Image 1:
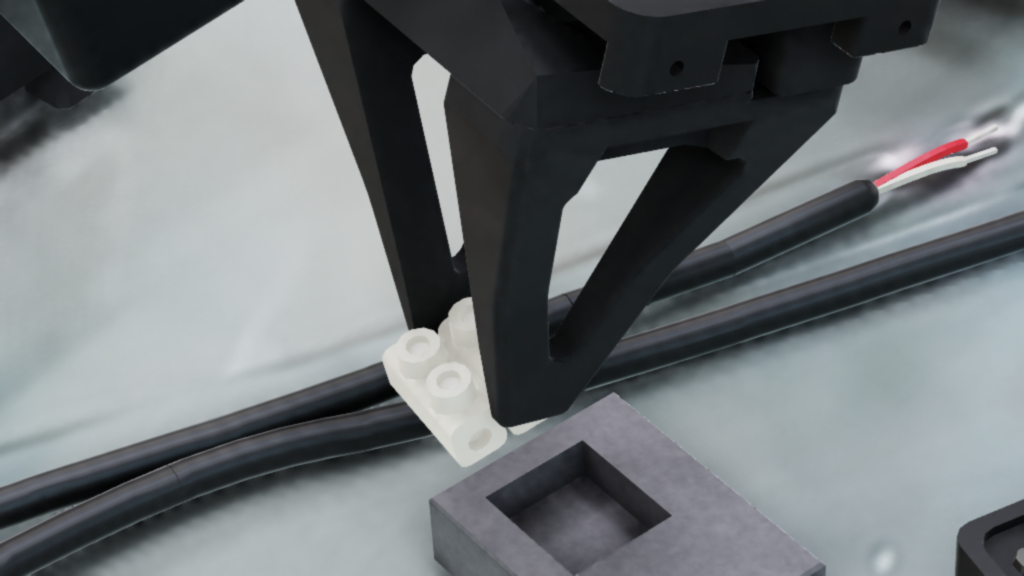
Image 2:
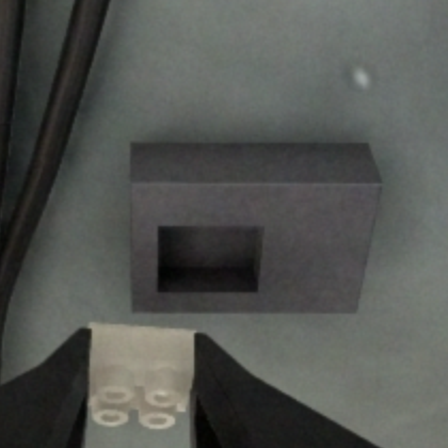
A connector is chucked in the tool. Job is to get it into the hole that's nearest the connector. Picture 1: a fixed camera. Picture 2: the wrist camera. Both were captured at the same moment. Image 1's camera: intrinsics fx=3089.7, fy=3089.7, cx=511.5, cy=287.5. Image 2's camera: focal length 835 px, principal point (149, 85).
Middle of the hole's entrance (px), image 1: (578, 506)
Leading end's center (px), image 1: (476, 400)
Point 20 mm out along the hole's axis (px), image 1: (574, 424)
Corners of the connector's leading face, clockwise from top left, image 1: (393, 391), (490, 332), (560, 410), (461, 470)
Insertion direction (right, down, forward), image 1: [0.05, 0.75, 0.66]
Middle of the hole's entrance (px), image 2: (209, 260)
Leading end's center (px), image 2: (138, 346)
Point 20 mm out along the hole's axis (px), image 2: (214, 326)
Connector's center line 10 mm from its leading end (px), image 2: (137, 388)
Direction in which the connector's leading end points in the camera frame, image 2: [0.01, -0.69, 0.73]
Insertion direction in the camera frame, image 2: [0.00, -0.55, 0.84]
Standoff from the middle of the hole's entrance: 19 mm
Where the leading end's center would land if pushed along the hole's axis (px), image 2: (139, 284)
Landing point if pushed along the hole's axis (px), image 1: (482, 476)
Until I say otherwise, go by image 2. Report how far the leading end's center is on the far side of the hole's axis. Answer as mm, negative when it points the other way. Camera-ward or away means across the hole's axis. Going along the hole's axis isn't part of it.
8
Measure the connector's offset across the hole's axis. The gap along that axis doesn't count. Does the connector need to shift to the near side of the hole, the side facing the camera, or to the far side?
near
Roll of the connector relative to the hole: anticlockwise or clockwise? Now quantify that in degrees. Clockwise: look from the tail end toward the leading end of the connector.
7° clockwise
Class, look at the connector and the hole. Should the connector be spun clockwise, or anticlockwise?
anticlockwise
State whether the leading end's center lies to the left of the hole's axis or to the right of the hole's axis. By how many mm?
17 mm left
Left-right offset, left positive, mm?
17 mm
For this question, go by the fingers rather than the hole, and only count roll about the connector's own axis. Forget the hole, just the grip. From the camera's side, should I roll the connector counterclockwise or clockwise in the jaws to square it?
counterclockwise
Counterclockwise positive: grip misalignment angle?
-4°
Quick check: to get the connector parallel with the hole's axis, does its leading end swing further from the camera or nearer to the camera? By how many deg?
10° further
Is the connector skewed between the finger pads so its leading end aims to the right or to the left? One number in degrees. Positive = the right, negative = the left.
-1
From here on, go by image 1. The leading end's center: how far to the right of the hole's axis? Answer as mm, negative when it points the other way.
-17
